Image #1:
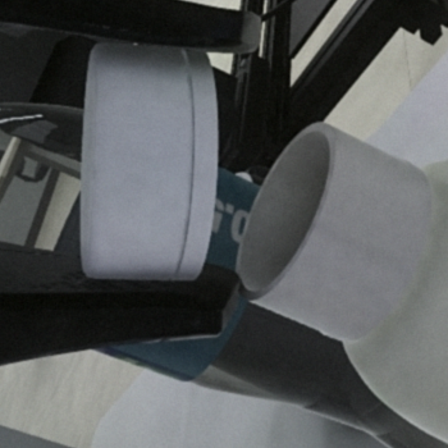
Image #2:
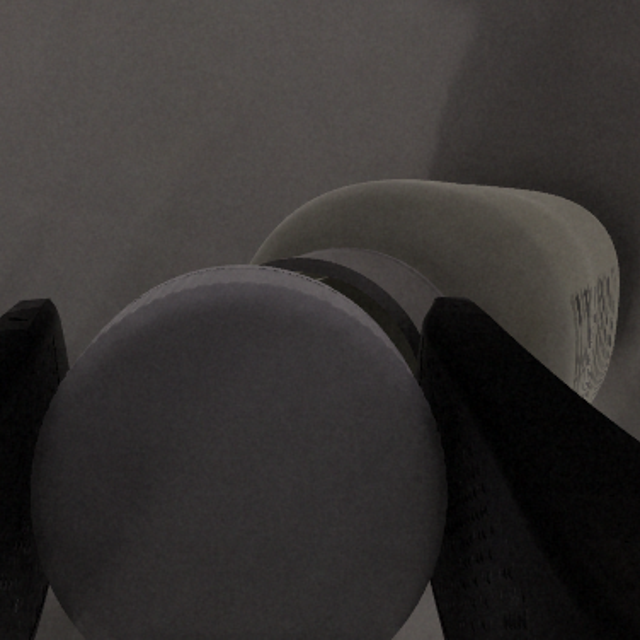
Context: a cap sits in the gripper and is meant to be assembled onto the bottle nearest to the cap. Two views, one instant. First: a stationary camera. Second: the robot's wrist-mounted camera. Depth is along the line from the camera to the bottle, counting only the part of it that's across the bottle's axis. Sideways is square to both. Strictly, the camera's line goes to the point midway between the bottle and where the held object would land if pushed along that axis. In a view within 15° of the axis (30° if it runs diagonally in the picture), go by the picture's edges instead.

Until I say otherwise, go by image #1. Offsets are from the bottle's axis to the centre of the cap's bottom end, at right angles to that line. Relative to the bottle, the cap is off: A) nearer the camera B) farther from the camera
B
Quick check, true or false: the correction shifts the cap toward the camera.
True
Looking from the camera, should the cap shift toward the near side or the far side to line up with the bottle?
Near side
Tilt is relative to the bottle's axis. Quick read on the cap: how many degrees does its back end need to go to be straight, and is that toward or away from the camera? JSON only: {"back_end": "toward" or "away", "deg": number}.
{"back_end": "toward", "deg": 2}
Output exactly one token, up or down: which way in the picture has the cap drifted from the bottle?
up
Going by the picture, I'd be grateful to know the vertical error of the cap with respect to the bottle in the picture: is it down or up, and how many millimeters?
Up, 0.7 mm
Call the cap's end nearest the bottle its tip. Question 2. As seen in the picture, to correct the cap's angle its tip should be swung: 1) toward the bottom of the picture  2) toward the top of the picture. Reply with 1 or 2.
1
